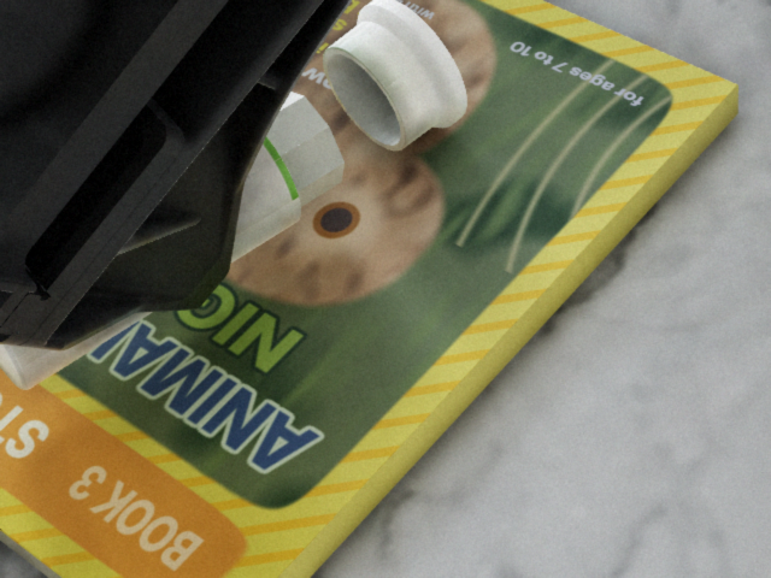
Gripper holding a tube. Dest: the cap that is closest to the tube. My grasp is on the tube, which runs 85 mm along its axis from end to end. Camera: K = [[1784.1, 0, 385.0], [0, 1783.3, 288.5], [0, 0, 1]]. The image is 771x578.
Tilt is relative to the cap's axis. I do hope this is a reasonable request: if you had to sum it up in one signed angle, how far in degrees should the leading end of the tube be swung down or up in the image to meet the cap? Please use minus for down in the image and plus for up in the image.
+5°
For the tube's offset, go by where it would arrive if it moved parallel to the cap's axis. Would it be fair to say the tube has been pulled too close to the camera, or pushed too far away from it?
pulled
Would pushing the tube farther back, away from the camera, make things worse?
No
